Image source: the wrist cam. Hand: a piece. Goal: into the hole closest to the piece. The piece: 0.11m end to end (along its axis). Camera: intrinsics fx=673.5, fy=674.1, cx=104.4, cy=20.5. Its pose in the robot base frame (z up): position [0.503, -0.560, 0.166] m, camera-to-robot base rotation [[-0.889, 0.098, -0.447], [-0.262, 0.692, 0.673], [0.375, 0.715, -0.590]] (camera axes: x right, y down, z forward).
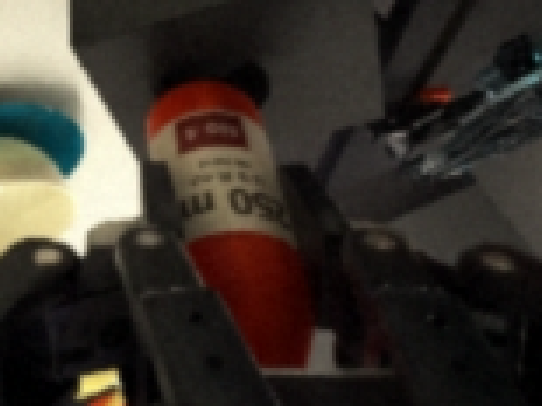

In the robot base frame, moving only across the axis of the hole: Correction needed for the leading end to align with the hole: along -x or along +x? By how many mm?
-x, 3.7 mm
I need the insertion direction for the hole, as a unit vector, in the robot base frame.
[-0.33, 0.00, -0.94]
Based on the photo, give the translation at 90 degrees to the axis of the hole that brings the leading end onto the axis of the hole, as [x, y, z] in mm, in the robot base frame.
[-3.7, -1.4, 1.3]
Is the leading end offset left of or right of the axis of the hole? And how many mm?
left, 4.1 mm
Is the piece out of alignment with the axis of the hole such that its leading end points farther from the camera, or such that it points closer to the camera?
farther
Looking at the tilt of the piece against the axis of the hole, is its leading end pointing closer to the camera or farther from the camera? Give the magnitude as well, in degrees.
farther, 12 deg
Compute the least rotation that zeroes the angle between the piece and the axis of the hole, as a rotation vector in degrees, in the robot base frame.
[-10, -5, 4]
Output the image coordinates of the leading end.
[200, 119]
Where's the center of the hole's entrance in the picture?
[210, 95]
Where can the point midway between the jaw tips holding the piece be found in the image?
[219, 196]
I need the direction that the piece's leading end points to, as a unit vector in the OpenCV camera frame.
[-0.02, -0.55, 0.84]
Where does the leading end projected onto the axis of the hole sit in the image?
[215, 118]
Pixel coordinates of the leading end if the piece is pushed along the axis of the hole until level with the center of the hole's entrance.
[196, 96]
